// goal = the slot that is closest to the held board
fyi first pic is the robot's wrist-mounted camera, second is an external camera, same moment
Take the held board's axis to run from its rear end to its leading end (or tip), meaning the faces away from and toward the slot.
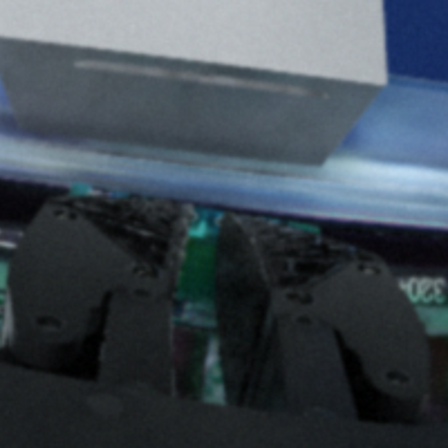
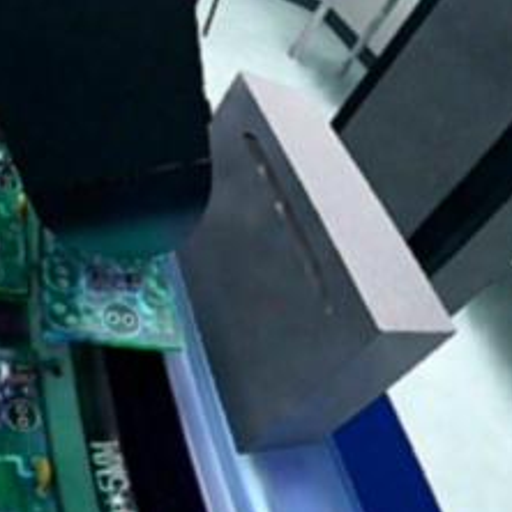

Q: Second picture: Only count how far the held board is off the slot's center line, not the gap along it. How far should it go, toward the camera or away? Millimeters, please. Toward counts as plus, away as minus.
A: +8 mm
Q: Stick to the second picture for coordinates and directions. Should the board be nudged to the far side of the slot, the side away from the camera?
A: No
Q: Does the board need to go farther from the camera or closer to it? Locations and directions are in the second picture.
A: Closer to the camera, by 8 mm.
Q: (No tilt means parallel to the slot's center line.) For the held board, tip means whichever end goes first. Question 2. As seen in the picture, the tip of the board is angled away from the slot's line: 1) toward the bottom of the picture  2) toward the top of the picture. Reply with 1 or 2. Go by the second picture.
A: 1
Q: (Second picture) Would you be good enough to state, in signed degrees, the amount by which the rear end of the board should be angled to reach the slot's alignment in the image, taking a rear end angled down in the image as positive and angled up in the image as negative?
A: +3.0°
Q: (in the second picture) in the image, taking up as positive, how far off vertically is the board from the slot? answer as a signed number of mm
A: -12 mm
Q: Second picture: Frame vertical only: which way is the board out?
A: Toward the bottom
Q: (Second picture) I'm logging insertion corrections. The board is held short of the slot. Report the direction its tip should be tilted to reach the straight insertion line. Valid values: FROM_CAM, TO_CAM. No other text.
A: FROM_CAM
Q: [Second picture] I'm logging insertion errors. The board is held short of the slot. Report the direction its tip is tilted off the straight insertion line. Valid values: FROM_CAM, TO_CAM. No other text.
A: TO_CAM
